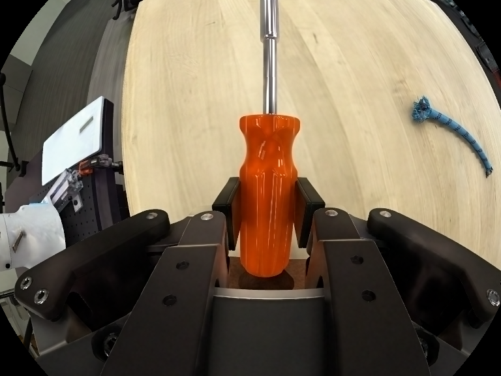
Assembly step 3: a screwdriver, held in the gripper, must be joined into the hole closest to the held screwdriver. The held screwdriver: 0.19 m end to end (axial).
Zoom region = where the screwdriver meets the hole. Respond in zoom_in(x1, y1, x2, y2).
zoom_in(120, 70, 410, 360)
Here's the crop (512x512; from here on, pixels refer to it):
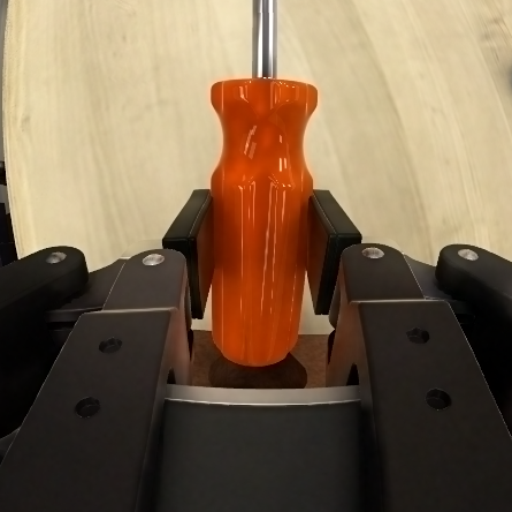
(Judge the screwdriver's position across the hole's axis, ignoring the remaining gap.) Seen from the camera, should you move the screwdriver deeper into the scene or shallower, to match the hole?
Shallower
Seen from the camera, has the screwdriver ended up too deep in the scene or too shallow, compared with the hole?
Too deep
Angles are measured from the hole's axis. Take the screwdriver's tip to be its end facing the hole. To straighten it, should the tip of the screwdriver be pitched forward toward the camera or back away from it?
The tip should be pitched back away from the camera.
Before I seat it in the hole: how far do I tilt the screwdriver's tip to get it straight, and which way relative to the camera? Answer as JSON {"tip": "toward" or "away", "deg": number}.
{"tip": "away", "deg": 2}
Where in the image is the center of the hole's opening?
(258, 374)
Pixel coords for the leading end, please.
(254, 346)
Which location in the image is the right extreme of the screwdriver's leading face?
(289, 348)
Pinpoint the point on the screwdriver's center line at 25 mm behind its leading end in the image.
(257, 284)
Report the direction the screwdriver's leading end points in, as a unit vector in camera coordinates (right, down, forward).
[-0.01, 0.96, 0.27]
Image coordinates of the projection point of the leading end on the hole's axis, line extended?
(259, 358)
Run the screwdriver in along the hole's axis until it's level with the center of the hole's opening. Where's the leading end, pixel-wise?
(253, 362)
